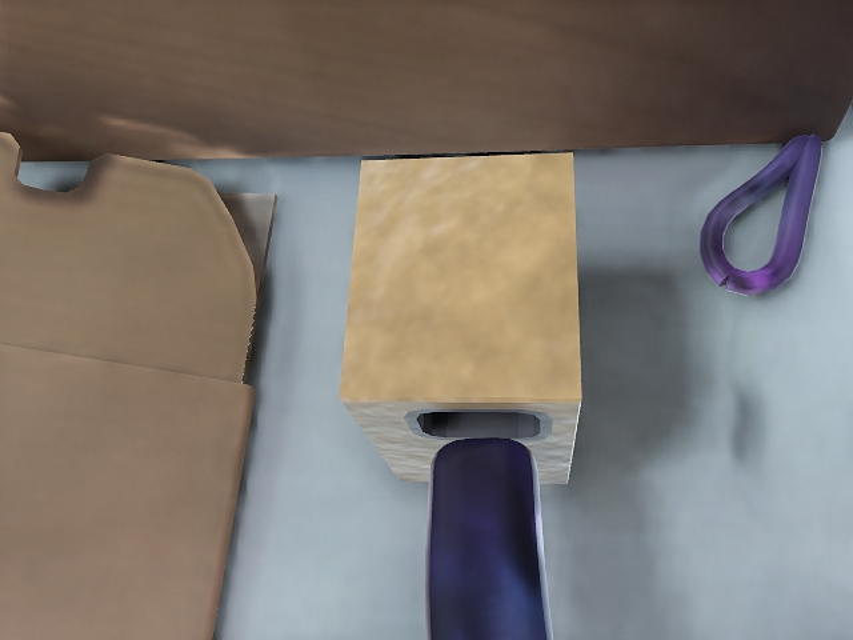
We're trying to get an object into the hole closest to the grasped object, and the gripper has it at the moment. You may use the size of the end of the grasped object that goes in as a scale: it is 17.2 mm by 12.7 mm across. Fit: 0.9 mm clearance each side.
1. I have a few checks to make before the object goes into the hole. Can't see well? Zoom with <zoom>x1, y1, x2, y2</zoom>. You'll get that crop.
<zoom>340, 310, 670, 640</zoom>
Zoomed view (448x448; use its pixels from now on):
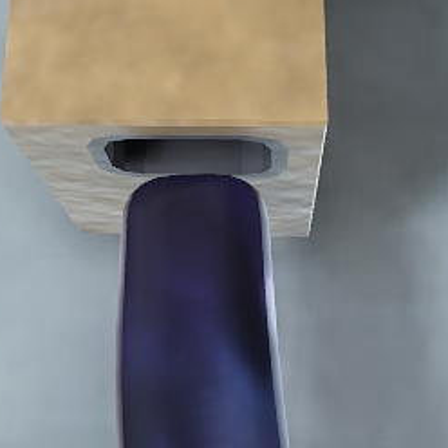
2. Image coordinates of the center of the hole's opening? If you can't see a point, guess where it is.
x=188, y=157
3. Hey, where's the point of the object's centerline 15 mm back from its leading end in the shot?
x=198, y=312
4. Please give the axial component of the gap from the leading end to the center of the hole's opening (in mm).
2.3
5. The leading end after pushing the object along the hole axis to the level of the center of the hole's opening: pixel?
x=193, y=165
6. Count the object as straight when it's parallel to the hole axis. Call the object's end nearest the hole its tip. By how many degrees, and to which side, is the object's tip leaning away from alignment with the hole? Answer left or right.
3 degrees, left
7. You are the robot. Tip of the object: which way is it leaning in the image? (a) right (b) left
b
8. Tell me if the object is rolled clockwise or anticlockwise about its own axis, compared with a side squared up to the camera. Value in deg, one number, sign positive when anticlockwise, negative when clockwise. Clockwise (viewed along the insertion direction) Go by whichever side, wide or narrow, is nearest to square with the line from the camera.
2
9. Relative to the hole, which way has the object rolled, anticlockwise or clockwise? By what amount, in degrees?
1° clockwise
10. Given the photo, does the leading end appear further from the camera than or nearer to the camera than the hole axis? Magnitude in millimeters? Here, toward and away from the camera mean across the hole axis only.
3.3 mm further
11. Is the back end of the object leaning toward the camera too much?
Yes
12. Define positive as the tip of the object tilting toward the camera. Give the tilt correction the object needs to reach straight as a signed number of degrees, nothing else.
7
